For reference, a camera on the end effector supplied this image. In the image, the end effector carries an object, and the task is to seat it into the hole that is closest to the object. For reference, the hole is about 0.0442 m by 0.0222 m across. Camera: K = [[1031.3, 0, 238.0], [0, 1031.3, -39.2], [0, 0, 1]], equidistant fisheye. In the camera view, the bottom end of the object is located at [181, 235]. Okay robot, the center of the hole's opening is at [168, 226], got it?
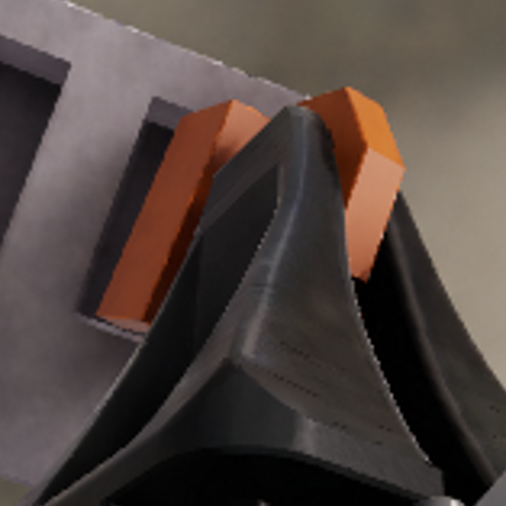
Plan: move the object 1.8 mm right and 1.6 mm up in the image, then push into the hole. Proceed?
Not yet. That move goes the wrong way. Swing the object's tail end 16 degrees left, pivoting on its leading end. Twist it 5 degrees counterclockwise, as seen from its tail end. Shift the object 1.8 mm left and 1.6 mm up in the image. Then push it straight in.
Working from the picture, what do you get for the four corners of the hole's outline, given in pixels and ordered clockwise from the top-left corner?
[153, 95], [262, 137], [184, 358], [69, 317]
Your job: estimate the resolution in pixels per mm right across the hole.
5.4
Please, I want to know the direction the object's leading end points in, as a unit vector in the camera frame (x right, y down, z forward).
[-0.46, 0.28, 0.85]
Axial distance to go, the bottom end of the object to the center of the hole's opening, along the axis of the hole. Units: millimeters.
Unclear from nearly end-on: probably 0 to 16 mm. A look from the side would help.
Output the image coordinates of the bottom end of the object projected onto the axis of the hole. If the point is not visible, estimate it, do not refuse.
[171, 226]
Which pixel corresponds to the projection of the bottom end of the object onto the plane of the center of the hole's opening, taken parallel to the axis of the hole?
[177, 235]
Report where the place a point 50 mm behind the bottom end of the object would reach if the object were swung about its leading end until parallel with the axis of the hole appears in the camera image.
[235, 228]
